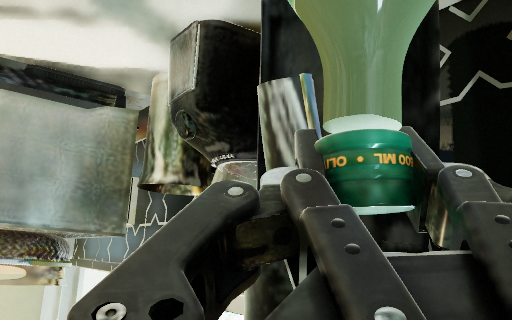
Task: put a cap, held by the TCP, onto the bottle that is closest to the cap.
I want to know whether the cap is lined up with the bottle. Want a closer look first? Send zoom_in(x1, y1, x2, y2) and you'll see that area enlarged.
zoom_in(300, 70, 440, 210)
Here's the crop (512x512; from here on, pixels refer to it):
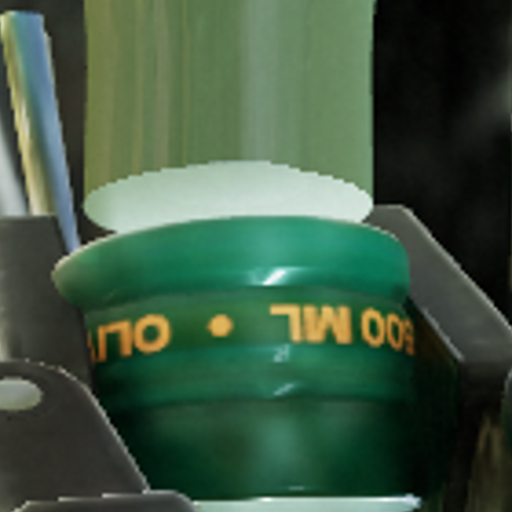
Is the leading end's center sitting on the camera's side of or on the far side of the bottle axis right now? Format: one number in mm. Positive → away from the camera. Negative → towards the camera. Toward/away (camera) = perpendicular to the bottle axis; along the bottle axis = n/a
0.3
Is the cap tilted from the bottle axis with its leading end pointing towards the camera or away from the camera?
towards
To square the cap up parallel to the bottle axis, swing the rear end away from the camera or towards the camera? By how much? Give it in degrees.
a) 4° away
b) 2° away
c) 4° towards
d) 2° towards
d
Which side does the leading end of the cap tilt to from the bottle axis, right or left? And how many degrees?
4° left
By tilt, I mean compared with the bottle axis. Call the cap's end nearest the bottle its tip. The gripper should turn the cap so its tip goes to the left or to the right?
So the tip goes to the right.
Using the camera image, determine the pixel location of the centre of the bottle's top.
[225, 208]
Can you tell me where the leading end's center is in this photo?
[223, 257]
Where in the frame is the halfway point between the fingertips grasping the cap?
[185, 300]
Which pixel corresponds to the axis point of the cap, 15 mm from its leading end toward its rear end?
[235, 423]
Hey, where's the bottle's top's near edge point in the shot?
[225, 164]
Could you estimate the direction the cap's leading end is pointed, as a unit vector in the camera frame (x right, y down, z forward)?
[-0.02, -0.98, 0.20]
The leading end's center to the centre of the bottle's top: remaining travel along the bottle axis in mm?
4.4 mm
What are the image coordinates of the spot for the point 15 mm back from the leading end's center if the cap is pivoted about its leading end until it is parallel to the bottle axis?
[222, 422]
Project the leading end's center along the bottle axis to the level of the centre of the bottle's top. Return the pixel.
[224, 209]
